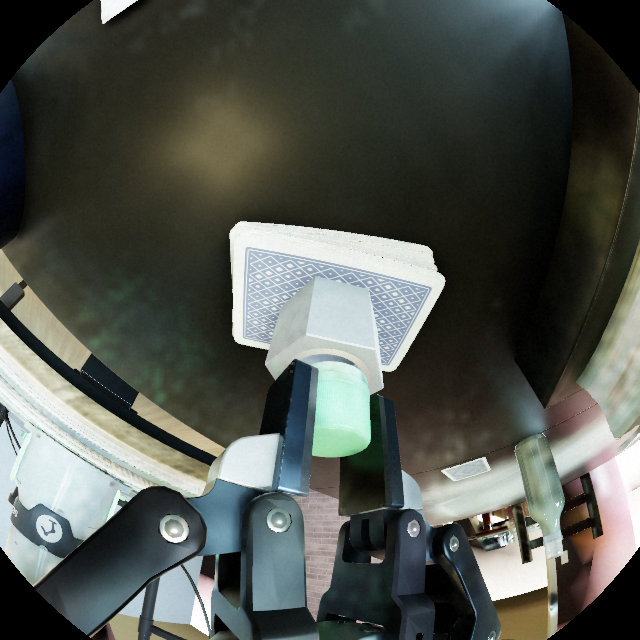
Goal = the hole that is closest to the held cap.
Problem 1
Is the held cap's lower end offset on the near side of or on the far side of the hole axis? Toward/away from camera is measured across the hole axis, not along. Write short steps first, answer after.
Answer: Leading end at (331, 384), hole at (326, 378)
Gap along the axis ≈ 4.7 mm
Pushed straight in, it lands at (331, 373)
Its miss has a component of 5.4 px to the near side
Scale that way ≈ 1.69 px/mm
Offset = 5.4 / 1.69 = 3.2 mm
Final answer: Near side
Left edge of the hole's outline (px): (289, 375)
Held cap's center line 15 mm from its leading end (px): (329, 422)
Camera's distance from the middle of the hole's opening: 9.9 cm
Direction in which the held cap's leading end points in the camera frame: [0.06, -0.65, 0.76]
